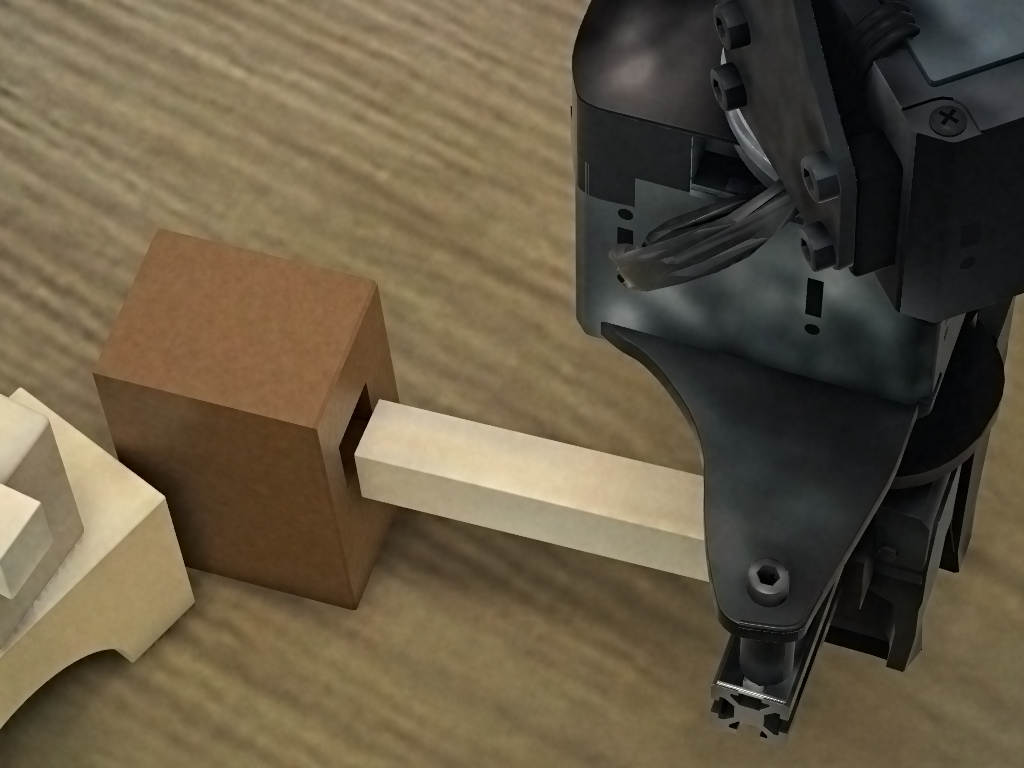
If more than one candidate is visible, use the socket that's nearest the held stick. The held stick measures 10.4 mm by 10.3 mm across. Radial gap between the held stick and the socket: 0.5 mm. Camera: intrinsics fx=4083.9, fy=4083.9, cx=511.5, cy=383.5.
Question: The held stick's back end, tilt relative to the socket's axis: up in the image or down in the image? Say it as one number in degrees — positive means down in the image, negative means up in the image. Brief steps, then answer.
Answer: Leading end at (370, 447)
30 mm back along its center line: (571, 496)
If it were straight, that would be at (571, 498)
The difference has a component of 2.0 px up in the image
At about 7.19 px/mm, that's 2.0 / 7.19 = 0.3 mm
Its back end leans asin(0.3 / 30) = 1° that way, so its leading end points down in the image
Final answer: -1
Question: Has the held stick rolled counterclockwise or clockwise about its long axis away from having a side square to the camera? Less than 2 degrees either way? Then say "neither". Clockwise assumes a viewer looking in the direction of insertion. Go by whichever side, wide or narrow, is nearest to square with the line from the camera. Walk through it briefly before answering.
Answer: Across its leading end, its midline runs from (357, 476) to (382, 419)
Square to the camera, that would run from (361, 483) to (378, 412)
So it's rolled about 33° clockwise
Final answer: Clockwise
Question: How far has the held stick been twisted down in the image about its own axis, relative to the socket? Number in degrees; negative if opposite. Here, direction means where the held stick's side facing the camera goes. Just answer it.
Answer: -5
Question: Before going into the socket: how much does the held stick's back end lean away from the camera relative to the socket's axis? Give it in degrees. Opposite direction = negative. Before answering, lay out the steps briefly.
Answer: Leading end at (370, 447)
30 mm back along its center line: (571, 496)
If it were straight, that would be at (571, 498)
The difference has a component of 1.3 px closer to the camera
At about 1.52 px/mm, that's 1.3 / 1.52 = 0.9 mm
Its back end leans asin(0.9 / 30) = 2° that way, so its leading end points farther from the camera
Final answer: -2
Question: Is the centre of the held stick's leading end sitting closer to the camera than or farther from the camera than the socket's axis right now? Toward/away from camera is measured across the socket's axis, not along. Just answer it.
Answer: Farther
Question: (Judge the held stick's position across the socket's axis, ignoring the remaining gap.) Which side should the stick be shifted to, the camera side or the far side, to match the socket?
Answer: The camera side, 3.6 mm.
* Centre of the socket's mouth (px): (356, 435)
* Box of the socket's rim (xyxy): [338, 381, 374, 489]
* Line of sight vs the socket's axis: 75 degrees
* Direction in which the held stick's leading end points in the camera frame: [-0.94, -0.22, 0.26]
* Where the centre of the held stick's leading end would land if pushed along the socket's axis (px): (361, 445)
